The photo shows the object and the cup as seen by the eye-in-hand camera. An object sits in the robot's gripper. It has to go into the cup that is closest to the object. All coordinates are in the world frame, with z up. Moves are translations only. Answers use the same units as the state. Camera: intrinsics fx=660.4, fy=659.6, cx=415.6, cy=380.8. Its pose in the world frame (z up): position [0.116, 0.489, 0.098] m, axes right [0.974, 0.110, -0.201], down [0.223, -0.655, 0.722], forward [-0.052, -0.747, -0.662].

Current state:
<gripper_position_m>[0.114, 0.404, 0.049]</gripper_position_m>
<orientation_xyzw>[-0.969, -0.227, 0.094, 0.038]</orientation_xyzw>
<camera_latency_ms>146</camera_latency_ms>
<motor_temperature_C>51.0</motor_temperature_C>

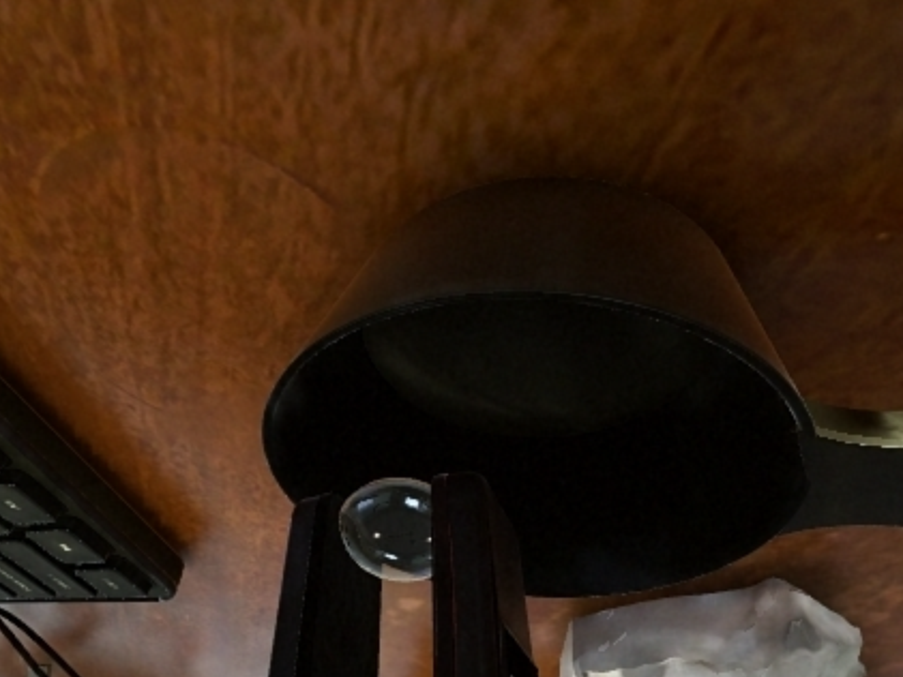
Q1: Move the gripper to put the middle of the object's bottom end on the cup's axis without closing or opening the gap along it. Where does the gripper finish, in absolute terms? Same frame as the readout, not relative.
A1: [0.129, 0.401, 0.049]

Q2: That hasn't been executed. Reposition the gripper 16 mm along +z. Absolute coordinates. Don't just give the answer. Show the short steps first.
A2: Now at [0.114, 0.404, 0.049]
Move by [0.000, 0.000, 0.016]
x: 0.114 + 0.000 = 0.114
y: 0.404 + 0.000 = 0.404
z: 0.049 + 0.016 = 0.065
Final answer: [0.114, 0.404, 0.065]

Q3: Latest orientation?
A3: [-0.969, -0.227, 0.094, 0.038]
